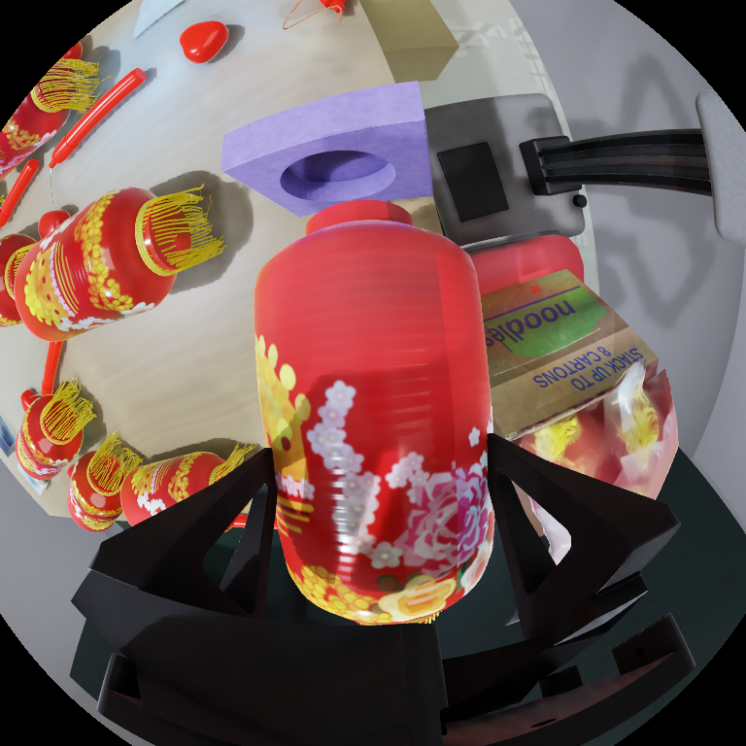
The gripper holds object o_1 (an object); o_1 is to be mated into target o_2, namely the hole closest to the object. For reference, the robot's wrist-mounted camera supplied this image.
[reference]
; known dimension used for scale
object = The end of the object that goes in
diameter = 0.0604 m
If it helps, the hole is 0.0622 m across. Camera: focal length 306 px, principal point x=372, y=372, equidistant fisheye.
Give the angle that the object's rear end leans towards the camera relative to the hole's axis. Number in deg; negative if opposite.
10

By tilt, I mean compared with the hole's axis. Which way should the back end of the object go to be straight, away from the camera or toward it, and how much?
Away from the camera, 10 degrees.

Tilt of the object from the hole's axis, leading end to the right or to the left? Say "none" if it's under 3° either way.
none

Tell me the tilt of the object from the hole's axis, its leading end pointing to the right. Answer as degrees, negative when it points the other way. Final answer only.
-1

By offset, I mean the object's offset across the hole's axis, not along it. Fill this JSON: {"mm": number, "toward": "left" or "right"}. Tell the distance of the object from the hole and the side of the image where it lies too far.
{"mm": 9.5, "toward": "right"}

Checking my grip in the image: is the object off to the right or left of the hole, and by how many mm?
Right, 9.5 mm
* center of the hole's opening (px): x=338, y=179
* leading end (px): x=359, y=227
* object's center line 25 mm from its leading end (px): x=363, y=270
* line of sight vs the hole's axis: 63°
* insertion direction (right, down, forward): [-0.08, -0.98, -0.16]
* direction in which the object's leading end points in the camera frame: [-0.09, -1.00, 0.01]
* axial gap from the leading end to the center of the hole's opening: 29.4 mm
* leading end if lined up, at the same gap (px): x=341, y=228
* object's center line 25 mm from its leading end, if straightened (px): x=362, y=272
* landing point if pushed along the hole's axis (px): x=355, y=178
